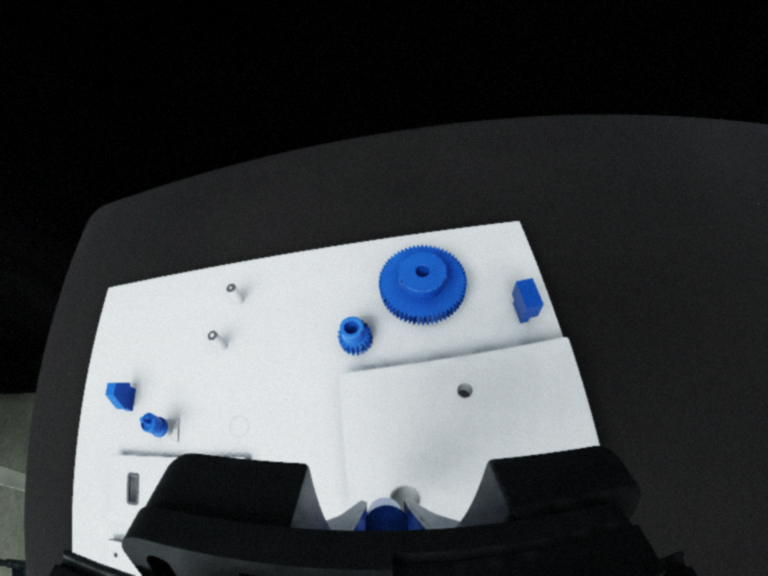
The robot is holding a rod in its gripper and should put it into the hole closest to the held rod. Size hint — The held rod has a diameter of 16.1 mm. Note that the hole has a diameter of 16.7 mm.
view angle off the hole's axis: 3 degrees

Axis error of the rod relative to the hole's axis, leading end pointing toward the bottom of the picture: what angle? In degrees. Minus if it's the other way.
-5

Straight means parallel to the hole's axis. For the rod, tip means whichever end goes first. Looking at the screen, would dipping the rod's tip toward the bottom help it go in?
Yes

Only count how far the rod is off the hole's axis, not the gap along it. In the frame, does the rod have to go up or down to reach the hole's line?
It has to go up in the frame.

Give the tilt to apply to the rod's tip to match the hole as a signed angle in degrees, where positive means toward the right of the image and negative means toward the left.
+6°

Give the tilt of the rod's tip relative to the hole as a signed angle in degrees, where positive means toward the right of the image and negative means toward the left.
-6°
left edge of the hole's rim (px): (389, 499)

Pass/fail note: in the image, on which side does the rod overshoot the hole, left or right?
Left

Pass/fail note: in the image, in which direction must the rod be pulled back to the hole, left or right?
Right
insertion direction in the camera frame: [0.10, 0.53, 0.84]
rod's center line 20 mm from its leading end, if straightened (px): (380, 513)
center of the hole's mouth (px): (404, 499)
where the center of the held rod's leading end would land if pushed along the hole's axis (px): (389, 512)
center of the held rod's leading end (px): (384, 513)
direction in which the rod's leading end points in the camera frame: [-0.01, 0.46, 0.89]
